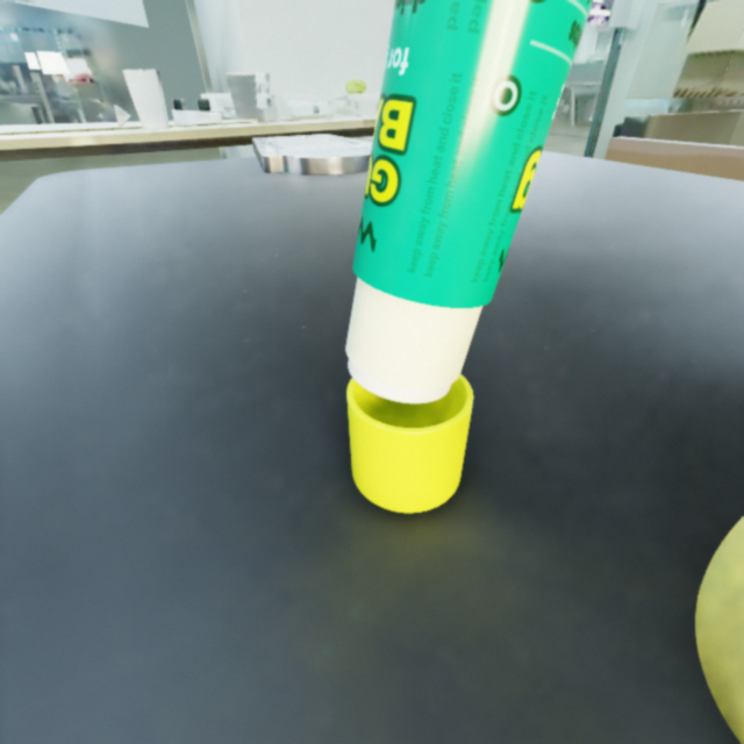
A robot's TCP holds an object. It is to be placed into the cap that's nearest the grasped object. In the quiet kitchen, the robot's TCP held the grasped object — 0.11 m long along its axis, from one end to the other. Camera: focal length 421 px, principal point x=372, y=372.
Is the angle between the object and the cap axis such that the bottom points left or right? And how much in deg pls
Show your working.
Bottom at x=398, y=374
50 mm back along its center line: x=457, y=138
If it were straight, that would be at x=405, y=134
The difference has a component of 52.6 px right
At about 5.76 px/mm, that's 52.6 / 5.76 = 9.1 mm
Its upper end leans asin(9.1 / 50) = 10° that way, so its bottom points left
Final answer: Left, 10°
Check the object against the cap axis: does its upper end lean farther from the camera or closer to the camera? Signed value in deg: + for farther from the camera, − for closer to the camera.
5
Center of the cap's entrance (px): x=409, y=389
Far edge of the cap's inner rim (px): x=410, y=359
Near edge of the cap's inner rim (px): x=408, y=428
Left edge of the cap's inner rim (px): x=353, y=387
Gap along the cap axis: 4.5 mm
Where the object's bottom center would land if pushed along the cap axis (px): x=398, y=390
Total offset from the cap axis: 2.7 mm
